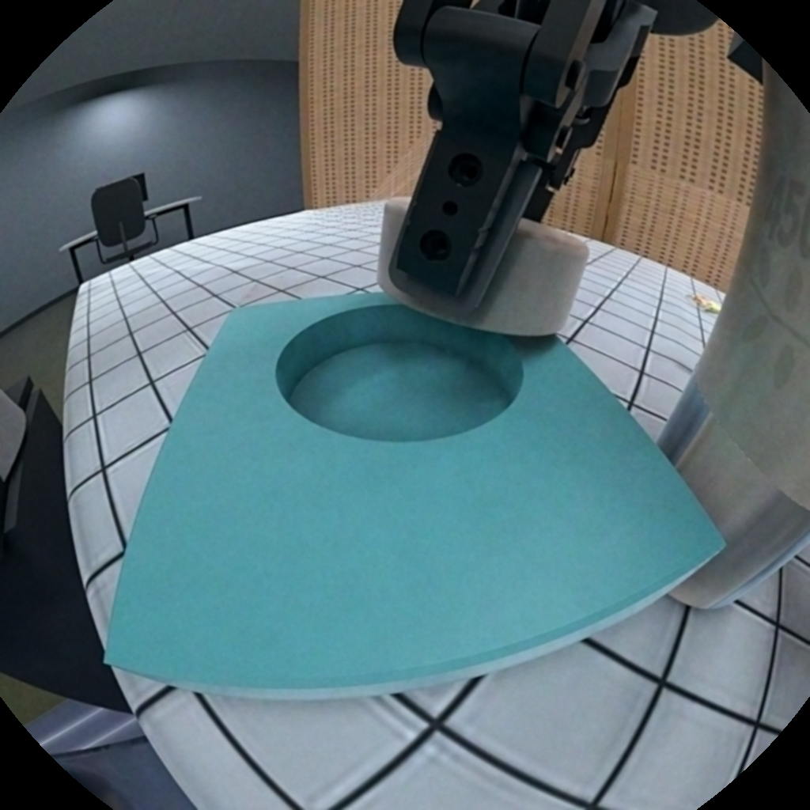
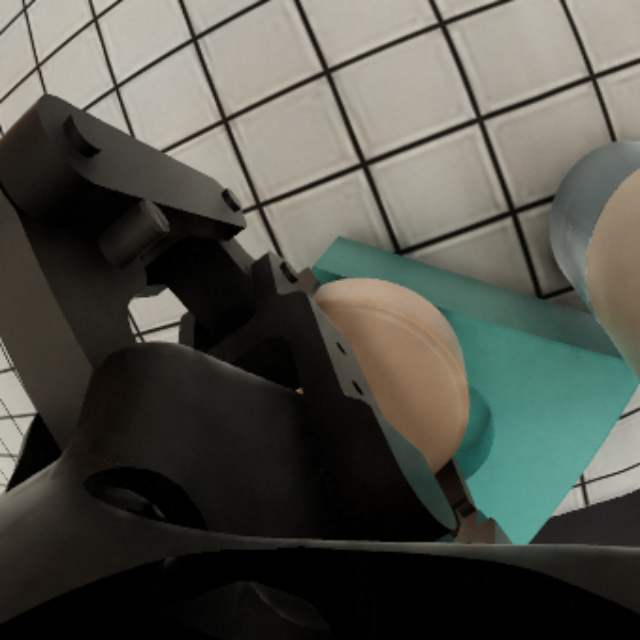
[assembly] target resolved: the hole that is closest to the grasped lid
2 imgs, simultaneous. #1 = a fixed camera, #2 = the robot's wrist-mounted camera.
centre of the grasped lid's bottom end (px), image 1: x=473, y=291
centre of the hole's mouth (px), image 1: x=399, y=352
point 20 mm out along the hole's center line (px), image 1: x=400, y=282
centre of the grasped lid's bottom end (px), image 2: x=364, y=373
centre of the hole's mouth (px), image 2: x=402, y=436
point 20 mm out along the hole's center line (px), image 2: x=396, y=473
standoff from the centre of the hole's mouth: 0.0088 m
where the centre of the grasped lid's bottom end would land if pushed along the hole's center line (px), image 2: x=368, y=359
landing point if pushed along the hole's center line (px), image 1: x=470, y=315

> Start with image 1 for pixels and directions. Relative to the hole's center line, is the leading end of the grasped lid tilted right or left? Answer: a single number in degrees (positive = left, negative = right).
+7

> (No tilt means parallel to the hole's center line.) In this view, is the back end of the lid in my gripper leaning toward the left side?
No

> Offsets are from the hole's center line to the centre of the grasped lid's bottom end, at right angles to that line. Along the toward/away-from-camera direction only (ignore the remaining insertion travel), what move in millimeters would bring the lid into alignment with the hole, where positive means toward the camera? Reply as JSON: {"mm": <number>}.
{"mm": 28.4}

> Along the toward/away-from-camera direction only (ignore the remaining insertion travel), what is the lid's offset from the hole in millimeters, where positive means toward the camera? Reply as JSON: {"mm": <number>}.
{"mm": -28.4}

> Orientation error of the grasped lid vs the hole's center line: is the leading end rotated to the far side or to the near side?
near side

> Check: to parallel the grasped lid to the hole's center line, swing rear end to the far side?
no
